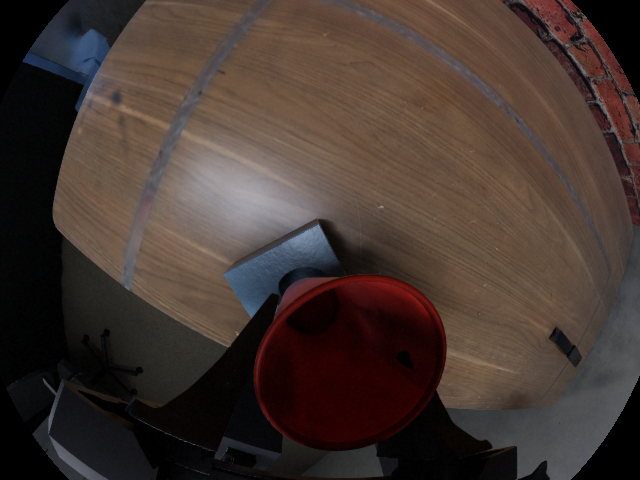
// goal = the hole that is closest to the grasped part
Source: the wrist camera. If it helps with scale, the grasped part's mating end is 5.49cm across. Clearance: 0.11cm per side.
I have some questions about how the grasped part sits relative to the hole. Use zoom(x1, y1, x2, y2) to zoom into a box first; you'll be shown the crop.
zoom(170, 200, 450, 480)
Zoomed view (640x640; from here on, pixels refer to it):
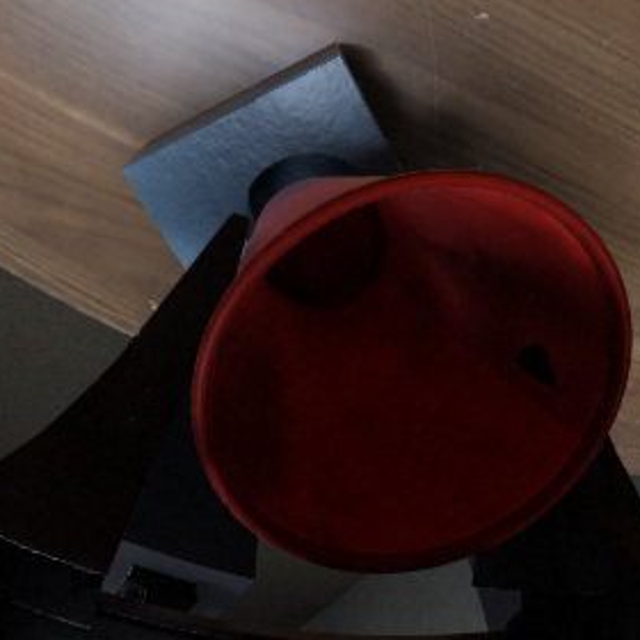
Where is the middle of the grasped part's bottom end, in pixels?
(319, 241)
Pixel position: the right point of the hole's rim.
(382, 217)
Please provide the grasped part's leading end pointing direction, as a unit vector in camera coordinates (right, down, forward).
[-0.17, 0.07, 0.98]
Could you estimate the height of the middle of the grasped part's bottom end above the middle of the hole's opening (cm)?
1.17
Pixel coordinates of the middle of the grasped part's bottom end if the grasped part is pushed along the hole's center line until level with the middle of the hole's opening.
(319, 228)
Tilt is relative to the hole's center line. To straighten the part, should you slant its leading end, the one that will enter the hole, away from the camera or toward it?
toward
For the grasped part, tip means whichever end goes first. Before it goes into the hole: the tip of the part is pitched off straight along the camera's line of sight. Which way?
Away from the lens
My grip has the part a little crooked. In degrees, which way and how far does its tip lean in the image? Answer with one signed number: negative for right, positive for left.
7°
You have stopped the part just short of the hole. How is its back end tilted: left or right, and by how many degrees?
Right, 7°
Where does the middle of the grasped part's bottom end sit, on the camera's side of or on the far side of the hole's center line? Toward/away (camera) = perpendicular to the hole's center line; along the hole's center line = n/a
Far side
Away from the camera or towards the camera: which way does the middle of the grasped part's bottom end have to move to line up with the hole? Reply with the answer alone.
Towards
